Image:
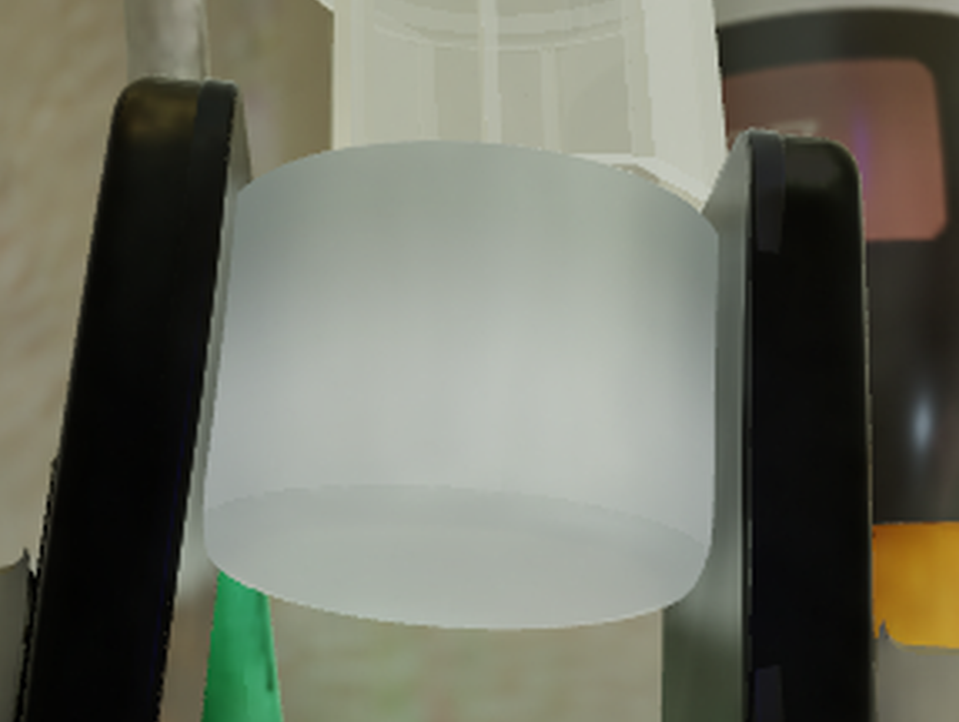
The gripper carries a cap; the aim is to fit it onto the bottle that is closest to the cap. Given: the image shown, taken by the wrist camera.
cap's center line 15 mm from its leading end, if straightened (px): x=479, y=513
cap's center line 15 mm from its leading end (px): x=454, y=507
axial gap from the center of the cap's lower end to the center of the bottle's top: 2.6 mm

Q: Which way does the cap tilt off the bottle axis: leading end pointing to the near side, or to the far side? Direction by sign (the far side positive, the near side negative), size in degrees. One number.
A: 6

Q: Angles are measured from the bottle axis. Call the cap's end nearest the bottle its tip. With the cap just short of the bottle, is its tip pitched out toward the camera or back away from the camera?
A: Back away from the camera
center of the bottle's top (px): x=529, y=221
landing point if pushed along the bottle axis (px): x=469, y=212

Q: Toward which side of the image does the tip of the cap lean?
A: Right

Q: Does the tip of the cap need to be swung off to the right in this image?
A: No.
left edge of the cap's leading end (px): x=221, y=243

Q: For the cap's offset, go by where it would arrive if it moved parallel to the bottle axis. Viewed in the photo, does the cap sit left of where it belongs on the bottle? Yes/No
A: Yes

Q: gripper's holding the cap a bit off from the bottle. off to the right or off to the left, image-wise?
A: to the left
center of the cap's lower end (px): x=471, y=255
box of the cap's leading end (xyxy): [218, 137, 725, 347]
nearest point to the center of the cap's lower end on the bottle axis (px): x=531, y=263
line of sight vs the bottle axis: 71 degrees
